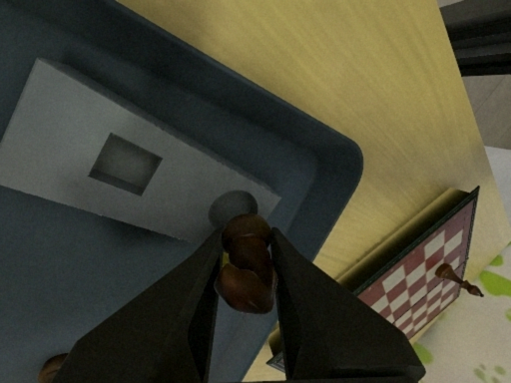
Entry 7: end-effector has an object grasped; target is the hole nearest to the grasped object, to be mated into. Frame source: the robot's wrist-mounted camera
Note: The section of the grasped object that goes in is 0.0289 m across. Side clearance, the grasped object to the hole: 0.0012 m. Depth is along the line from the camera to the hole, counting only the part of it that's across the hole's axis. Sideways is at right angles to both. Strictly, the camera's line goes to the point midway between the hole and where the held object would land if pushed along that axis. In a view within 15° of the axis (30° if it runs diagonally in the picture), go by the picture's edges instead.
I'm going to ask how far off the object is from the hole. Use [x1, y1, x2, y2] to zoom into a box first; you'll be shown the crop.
[170, 180, 350, 360]
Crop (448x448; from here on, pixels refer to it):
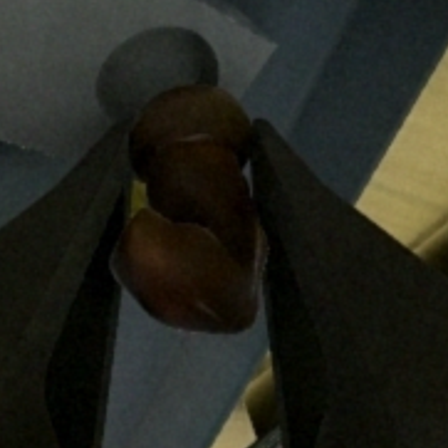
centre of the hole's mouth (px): [159, 84]
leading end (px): [189, 130]
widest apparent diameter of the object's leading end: 120 px
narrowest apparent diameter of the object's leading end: 90 px
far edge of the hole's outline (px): [184, 126]
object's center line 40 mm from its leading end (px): [217, 289]
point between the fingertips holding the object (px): [192, 139]
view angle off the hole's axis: 35 degrees
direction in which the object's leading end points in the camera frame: [-0.16, -0.50, 0.85]
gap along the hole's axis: 10.5 mm
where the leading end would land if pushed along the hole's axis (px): [175, 106]
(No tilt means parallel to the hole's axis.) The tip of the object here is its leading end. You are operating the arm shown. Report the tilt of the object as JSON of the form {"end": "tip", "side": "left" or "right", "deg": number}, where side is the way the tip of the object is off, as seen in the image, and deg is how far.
{"end": "tip", "side": "right", "deg": 13}
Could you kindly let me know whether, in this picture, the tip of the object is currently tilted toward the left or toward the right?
The tip is tilted toward the right.
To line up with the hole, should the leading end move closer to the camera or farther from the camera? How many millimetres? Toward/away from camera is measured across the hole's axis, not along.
closer, 8.4 mm
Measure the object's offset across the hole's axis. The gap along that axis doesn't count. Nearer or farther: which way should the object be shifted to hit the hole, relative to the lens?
Nearer
